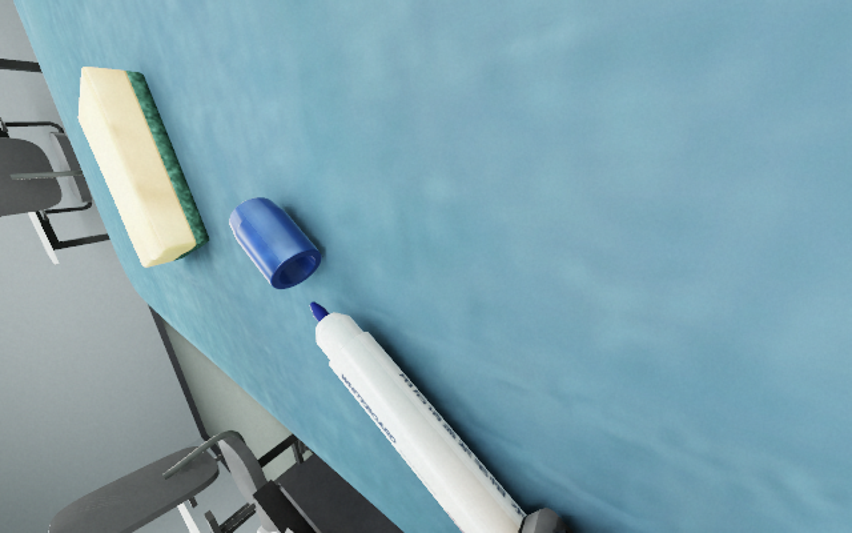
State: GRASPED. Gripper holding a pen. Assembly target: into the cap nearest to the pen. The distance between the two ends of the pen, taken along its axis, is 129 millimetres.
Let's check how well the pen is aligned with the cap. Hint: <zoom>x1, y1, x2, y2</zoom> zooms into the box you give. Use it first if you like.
<zoom>210, 200, 360, 350</zoom>
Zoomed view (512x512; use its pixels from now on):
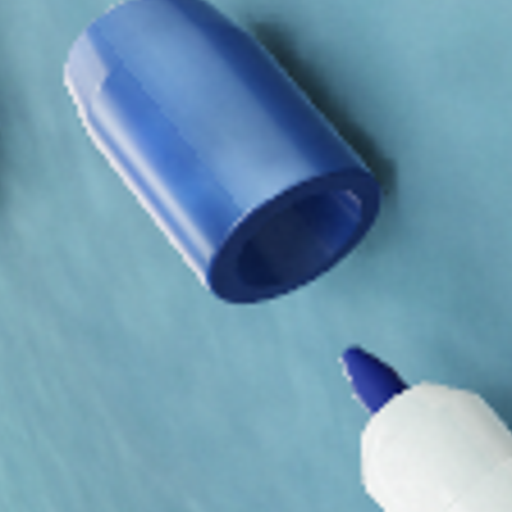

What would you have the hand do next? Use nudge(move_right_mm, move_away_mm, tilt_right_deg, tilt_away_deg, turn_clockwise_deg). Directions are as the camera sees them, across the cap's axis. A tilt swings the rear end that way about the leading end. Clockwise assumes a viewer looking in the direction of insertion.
nudge(3.1, -2.0, -1, 0, 0)
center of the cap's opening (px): (300, 239)
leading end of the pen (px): (349, 352)
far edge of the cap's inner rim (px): (320, 264)
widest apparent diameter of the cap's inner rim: 143 px
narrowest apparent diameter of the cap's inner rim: 66 px
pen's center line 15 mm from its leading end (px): (443, 464)
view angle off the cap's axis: 61.6°
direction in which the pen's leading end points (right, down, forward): [-0.68, -0.69, 0.25]
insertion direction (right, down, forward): [-0.67, -0.70, 0.25]
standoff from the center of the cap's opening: 12.1 mm
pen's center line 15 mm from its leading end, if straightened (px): (441, 466)
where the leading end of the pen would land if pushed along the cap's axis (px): (279, 265)
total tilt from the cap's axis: 1.0°
